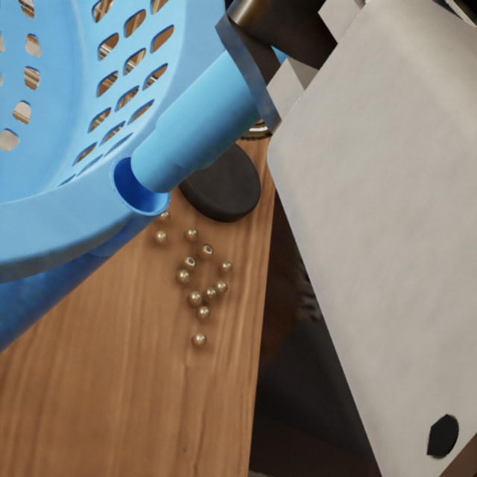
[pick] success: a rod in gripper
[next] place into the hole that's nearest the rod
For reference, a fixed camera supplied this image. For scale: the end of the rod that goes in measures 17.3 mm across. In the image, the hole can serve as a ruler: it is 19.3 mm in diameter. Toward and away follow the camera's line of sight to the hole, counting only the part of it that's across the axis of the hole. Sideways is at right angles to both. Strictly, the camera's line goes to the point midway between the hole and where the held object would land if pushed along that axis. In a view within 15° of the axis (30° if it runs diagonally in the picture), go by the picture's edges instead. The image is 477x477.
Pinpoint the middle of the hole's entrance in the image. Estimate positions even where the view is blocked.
(140,184)
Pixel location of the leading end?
(153,170)
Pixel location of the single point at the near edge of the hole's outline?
(124,199)
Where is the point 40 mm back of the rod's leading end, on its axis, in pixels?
(225,102)
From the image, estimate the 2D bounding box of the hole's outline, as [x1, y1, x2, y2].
[114, 157, 166, 211]
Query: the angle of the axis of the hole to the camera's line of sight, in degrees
45°
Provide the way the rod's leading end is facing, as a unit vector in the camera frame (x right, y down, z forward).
[-0.57, 0.46, 0.68]
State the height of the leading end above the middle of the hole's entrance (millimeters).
6.3 mm
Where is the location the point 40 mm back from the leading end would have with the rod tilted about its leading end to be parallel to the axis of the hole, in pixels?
(225,103)
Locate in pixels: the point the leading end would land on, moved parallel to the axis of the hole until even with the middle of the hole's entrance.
(142,180)
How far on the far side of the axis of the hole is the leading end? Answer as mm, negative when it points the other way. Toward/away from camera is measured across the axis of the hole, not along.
1.9
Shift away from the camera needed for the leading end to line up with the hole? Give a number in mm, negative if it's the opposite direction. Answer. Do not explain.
-1.9
